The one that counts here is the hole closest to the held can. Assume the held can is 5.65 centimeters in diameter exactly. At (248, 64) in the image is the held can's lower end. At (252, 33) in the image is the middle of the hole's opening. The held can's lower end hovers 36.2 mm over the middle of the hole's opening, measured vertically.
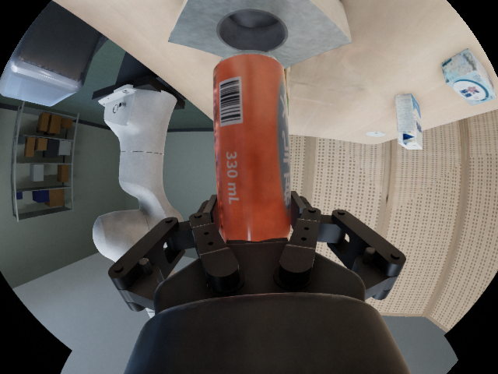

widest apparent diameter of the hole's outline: 66 px
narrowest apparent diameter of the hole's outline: 40 px
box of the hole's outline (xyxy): [219, 11, 285, 51]

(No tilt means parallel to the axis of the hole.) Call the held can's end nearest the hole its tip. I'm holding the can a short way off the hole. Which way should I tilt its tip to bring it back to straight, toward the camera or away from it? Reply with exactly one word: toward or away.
away

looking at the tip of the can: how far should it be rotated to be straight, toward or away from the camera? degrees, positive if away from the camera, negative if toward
+4°
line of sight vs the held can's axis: 61°
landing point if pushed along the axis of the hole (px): (251, 34)

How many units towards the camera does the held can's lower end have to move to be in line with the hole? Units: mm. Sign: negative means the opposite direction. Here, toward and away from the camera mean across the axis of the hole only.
1

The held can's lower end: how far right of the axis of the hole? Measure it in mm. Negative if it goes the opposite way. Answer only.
-1

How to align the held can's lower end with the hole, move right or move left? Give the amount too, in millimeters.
1 mm right

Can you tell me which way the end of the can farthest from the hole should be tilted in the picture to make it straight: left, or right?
Left

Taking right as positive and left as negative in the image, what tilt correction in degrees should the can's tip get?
7°
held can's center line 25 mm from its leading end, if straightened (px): (245, 90)
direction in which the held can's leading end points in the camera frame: [-0.04, -0.99, -0.14]
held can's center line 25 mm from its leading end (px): (249, 91)
